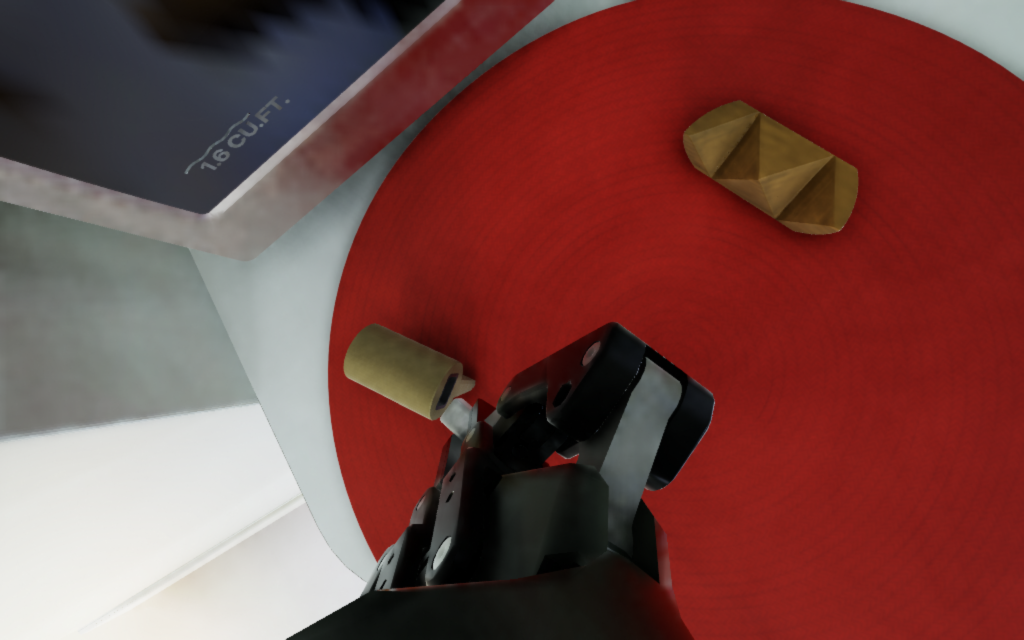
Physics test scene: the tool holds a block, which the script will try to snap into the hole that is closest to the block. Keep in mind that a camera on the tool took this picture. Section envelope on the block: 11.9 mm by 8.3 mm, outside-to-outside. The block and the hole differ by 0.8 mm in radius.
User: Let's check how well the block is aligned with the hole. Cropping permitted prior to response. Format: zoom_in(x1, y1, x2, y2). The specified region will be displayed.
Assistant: zoom_in(380, 360, 480, 460)
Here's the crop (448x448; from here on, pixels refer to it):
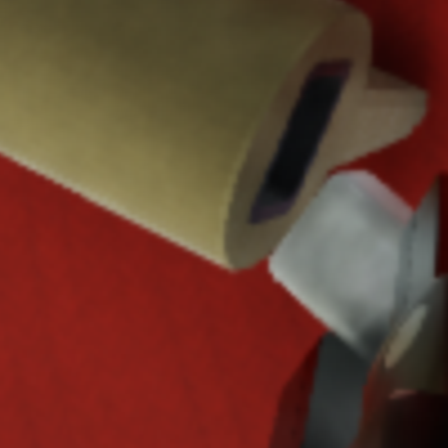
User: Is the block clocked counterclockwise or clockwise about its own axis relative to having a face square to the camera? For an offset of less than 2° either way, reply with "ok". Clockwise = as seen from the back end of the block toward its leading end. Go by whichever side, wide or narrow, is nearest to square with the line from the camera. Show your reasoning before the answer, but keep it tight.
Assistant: Across its leading end, its midline runs from x=276, y=264 to x=349, y=165
Square to the camera, that would run from x=270, y=263 to x=355, y=167
So it's rolled about 17° counterclockwise
Answer: Counterclockwise
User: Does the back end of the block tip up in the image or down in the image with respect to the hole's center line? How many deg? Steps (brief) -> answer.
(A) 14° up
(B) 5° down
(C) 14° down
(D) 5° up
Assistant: Leading end at x=313, y=215
10 mm back along its center line: x=389, y=283
If it were straight, that would be at x=404, y=260
The difference has a component of 27.2 px down in the image
At about 10.99 px/mm, that's 27.2 / 10.99 = 2.5 mm
Its back end leans asin(2.5 / 10) = 14° that way, so its leading end points up in the image
Answer: C
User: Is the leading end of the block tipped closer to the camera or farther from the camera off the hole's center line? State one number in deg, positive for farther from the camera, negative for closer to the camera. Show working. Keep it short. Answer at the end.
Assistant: If it were straight, the block would be seen about 74° from end-on
It's seen about 73° from end-on
Its back end leans 74 - 73 = 1° closer to the camera, so its leading end points farther from the camera
Answer: 1
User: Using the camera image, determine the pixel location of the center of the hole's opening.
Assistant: x=301, y=140
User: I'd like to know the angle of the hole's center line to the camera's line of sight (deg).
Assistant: 73
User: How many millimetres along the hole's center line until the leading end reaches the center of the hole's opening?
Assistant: 4.6 mm
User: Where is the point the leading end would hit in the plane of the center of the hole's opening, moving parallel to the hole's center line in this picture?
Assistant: x=271, y=194
